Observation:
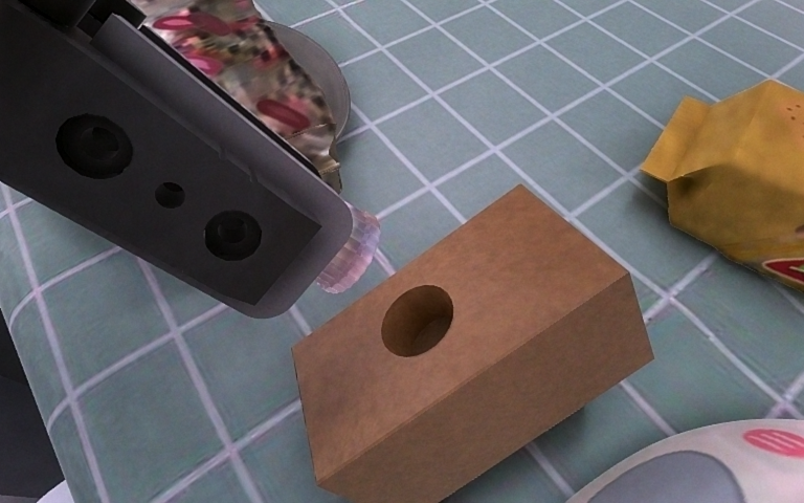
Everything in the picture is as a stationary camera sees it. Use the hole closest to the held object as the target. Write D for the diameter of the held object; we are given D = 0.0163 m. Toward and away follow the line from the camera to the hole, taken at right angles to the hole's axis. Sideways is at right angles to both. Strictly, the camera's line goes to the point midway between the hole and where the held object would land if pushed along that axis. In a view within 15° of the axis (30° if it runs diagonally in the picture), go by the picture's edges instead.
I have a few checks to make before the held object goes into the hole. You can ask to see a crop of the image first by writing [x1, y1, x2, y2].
[280, 160, 530, 410]
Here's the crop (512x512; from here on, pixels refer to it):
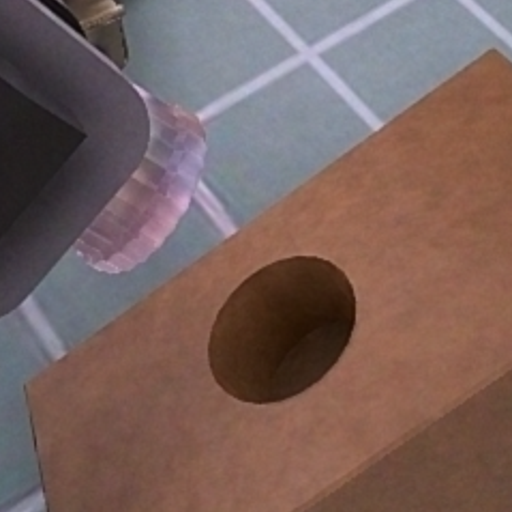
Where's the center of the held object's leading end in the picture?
[152, 194]
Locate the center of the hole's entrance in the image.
[279, 326]
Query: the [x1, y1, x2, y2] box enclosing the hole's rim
[207, 256, 356, 404]
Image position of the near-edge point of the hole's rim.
[325, 375]
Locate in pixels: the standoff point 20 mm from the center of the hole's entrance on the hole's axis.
[183, 223]
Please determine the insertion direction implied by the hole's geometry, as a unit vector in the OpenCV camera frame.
[0.49, 0.60, 0.63]
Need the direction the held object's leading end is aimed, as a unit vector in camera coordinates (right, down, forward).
[0.74, 0.47, 0.48]
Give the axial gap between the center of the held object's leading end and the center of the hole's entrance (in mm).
27.1 mm
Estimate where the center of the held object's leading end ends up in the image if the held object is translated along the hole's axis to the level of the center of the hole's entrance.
[290, 341]
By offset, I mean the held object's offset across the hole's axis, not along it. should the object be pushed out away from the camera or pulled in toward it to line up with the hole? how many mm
pushed out away from the camera, 2.7 mm
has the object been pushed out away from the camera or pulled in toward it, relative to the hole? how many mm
pulled in toward the camera, 2.7 mm
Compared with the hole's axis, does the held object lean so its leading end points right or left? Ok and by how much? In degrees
right, 15°
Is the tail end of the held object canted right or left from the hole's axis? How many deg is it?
left, 15°
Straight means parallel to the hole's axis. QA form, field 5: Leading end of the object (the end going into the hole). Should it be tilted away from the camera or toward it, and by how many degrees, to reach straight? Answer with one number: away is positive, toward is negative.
11°
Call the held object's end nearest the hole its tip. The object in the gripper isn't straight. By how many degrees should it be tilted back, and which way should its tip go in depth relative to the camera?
11°, tip away from the camera
